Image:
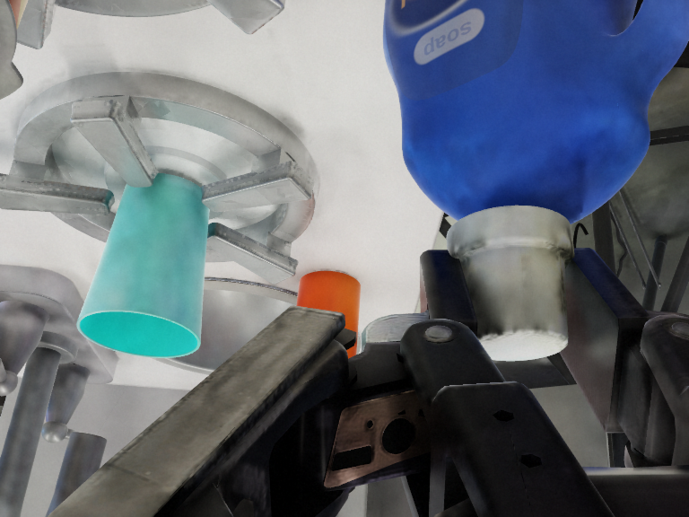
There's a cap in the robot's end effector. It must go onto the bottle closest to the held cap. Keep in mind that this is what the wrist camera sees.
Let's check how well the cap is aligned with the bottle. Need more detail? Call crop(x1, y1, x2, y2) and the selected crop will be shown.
crop(370, 180, 660, 470)
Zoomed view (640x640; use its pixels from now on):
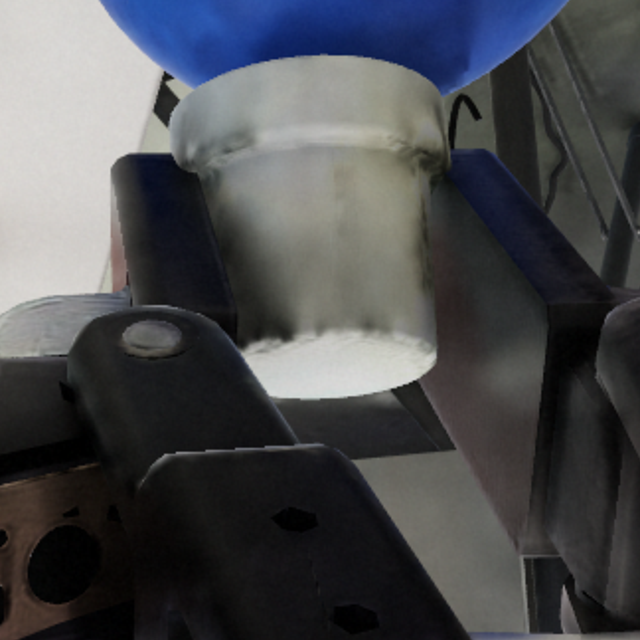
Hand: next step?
Swing the cap's rear end 2.4° left and 5.1° towards the camera, pivoting on its leading end. Shift the cap 6 mm right and 3 mm away from the camera. Then slide it straight on.
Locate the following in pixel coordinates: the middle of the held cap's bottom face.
(304, 115)
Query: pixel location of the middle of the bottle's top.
(362, 88)
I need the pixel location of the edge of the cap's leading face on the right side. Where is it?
(443, 103)
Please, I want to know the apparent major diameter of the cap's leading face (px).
275
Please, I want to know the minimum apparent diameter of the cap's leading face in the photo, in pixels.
115
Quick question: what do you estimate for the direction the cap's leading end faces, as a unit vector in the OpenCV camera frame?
[0.01, -0.91, 0.40]
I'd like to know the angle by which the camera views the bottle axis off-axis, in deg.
58.9
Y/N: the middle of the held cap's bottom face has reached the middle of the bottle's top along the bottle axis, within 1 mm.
no
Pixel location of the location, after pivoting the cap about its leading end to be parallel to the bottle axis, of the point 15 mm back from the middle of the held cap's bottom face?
(309, 259)
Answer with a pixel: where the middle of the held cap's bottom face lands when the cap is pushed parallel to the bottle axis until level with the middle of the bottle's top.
(302, 73)
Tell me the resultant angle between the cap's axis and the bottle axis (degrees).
5.6
